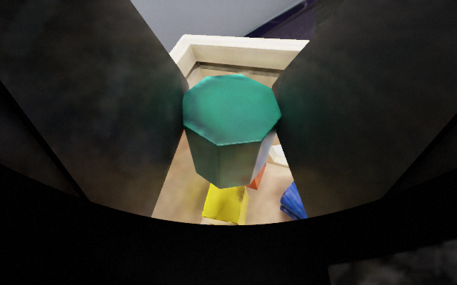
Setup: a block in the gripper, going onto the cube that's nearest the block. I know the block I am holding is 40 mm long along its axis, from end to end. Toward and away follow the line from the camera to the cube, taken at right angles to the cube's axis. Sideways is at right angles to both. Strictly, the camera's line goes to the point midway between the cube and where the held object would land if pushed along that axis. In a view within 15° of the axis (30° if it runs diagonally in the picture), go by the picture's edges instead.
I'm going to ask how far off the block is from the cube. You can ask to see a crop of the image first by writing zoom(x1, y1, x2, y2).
zoom(150, 40, 360, 250)
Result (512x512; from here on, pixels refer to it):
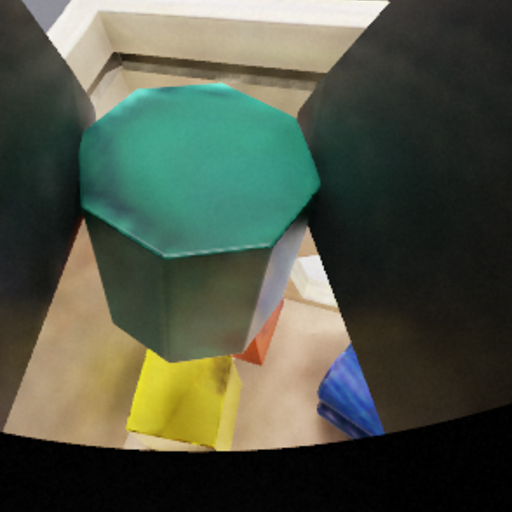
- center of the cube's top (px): x=179, y=392
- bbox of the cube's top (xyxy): [123, 342, 232, 448]
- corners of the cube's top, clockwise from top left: x=148, y=342, x=232, y=355, x=214, y=448, x=123, y=430
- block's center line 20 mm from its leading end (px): x=194, y=230
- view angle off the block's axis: 30 deg
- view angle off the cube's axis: 21 deg
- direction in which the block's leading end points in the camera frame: [-0.02, 0.56, 0.83]
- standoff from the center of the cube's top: 59 mm
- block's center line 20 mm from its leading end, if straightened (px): x=172, y=233
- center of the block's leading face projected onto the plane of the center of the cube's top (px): x=229, y=369
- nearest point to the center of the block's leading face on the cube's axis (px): x=121, y=313

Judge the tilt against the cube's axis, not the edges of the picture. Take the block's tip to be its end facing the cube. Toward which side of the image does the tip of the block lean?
Left

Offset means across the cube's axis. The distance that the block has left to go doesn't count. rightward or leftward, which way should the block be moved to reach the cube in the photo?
leftward
